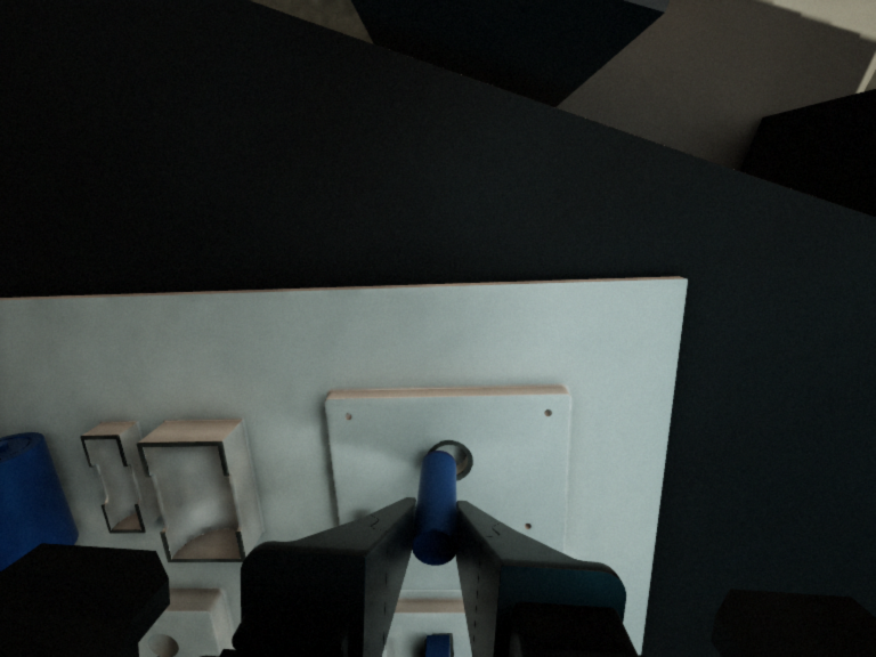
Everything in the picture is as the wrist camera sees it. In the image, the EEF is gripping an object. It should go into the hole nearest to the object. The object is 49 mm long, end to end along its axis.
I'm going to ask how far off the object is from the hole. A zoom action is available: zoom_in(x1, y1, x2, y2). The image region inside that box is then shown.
zoom_in(350, 420, 500, 570)
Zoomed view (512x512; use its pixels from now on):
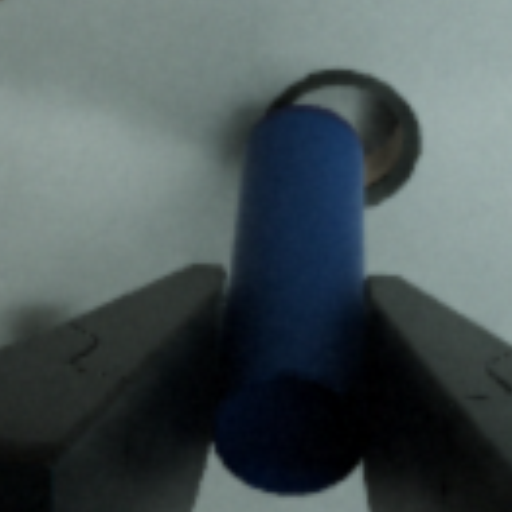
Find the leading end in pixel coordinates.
[303, 154]
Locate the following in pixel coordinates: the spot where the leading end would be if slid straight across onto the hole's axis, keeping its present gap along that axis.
[339, 163]
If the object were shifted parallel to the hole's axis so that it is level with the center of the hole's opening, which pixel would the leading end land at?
[304, 131]
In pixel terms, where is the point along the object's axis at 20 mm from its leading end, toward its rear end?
[298, 251]
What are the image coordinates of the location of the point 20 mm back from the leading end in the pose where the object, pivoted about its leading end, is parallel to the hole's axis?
[297, 251]
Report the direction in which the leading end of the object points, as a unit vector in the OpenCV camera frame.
[0.03, -0.29, 0.96]
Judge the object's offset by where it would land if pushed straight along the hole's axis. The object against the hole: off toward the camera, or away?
toward the camera
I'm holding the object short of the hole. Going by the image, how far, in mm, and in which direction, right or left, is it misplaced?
4.9 mm, left
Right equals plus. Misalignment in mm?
-4.9 mm
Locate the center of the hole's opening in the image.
[340, 140]
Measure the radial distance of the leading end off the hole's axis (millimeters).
5.0 mm
